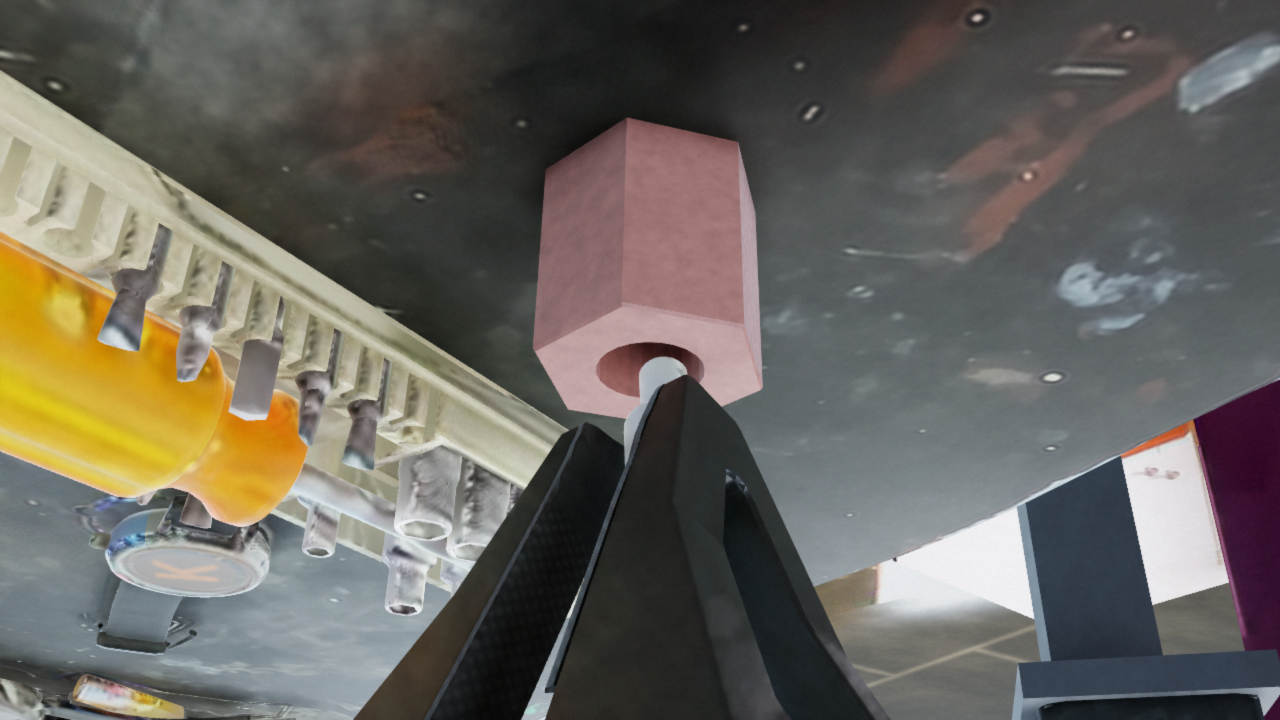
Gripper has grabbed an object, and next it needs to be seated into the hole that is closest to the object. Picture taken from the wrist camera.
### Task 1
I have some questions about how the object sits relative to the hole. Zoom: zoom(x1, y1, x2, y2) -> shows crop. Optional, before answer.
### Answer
zoom(520, 170, 790, 440)
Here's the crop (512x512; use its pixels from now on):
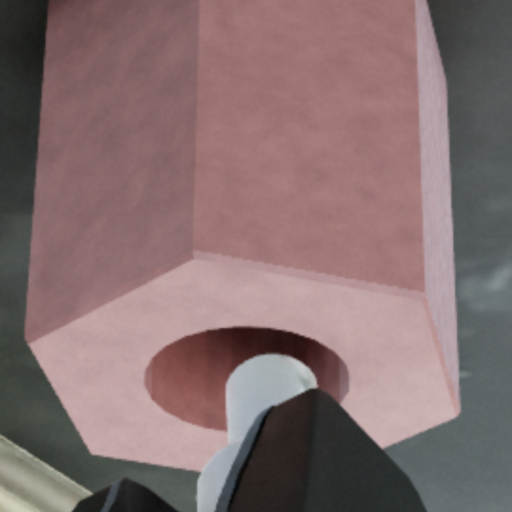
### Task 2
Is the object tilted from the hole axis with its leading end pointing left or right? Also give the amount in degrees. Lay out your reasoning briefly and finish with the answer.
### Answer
Leading end at [271, 385]
10 mm back along its center line: [277, 475]
If it were straight, that would be at [270, 500]
The difference has a component of 6.7 px right
At about 13.52 px/mm, that's 6.7 / 13.52 = 0.5 mm
Its rear end leans asin(0.5 / 10) = 3° that way, so its leading end points left
Answer: left, 3°
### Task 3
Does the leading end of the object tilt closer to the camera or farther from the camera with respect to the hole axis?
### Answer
farther
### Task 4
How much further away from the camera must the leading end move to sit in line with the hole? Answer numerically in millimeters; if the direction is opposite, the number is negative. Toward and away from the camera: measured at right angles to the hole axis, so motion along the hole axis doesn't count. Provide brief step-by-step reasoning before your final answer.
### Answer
Leading end at [271, 385], hole at [247, 381]
Gap along the axis ≈ 8.0 mm
Pushed straight in, it lands at [271, 298]
Its miss has a component of 83.4 px closer to the camera
Scale that way ≈ 6.55 px/mm
Offset = 83.4 / 6.55 = 12.7 mm
Answer: 12.7
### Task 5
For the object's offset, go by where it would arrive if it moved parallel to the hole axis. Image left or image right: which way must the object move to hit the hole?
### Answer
Image left
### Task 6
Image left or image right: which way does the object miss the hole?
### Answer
Image right
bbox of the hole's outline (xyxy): [144, 326, 350, 433]
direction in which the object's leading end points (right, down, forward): [-0.03, -0.66, 0.75]
